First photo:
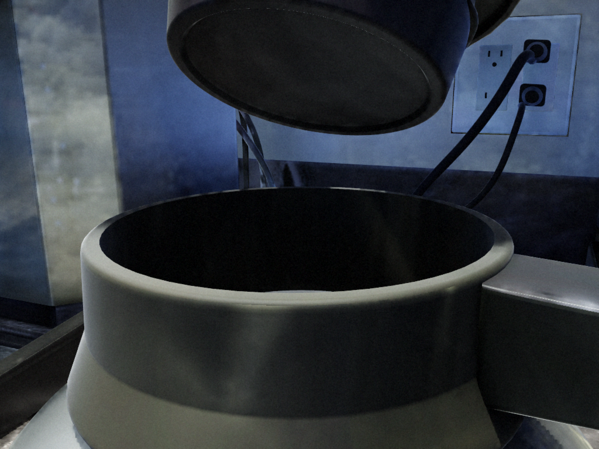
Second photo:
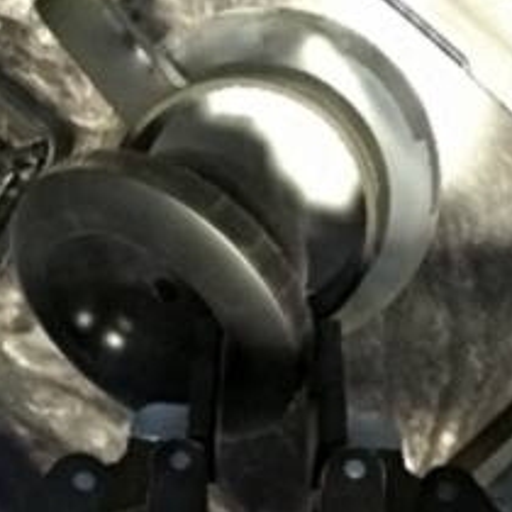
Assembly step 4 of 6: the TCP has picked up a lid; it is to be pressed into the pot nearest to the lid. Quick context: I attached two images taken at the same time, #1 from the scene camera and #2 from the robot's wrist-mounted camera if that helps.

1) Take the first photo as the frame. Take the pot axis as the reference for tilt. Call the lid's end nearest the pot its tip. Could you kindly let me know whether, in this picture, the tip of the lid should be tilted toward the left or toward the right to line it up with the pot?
The tip should be tilted toward the right.
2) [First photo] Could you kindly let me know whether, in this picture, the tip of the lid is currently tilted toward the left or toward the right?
The tip is tilted toward the left.
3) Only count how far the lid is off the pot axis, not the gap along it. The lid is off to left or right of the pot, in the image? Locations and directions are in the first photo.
Right
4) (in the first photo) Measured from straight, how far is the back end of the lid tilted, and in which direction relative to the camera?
26°, away from the camera
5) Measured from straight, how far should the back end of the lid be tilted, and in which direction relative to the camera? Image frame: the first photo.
26°, toward the camera
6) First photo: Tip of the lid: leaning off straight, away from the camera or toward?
Toward
